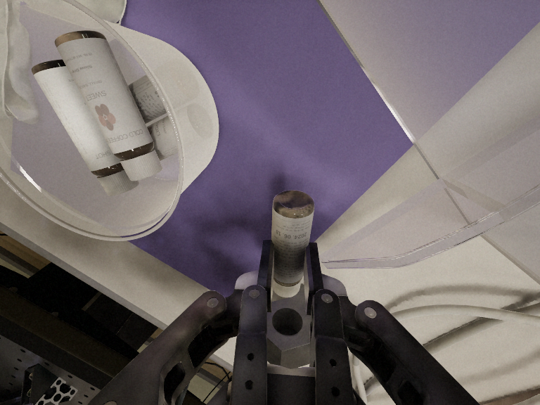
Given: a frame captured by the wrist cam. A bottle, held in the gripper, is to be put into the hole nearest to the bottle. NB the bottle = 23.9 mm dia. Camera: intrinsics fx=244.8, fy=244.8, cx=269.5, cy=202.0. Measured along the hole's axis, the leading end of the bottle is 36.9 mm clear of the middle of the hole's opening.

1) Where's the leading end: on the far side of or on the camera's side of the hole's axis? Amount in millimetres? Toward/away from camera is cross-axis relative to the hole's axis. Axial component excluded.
far side, 2.0 mm
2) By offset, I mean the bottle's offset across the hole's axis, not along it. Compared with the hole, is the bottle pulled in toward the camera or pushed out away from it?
Pushed out
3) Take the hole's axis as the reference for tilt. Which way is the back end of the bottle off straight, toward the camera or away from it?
Toward the camera, by 7°.
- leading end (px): [285, 285]
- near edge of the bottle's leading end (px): [284, 298]
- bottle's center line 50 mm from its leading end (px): [290, 236]
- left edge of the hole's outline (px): [272, 318]
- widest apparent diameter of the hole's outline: 31 px
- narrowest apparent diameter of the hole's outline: 27 px
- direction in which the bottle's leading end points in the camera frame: [-0.02, 0.82, 0.58]
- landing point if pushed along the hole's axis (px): [283, 318]
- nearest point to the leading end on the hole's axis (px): [290, 288]
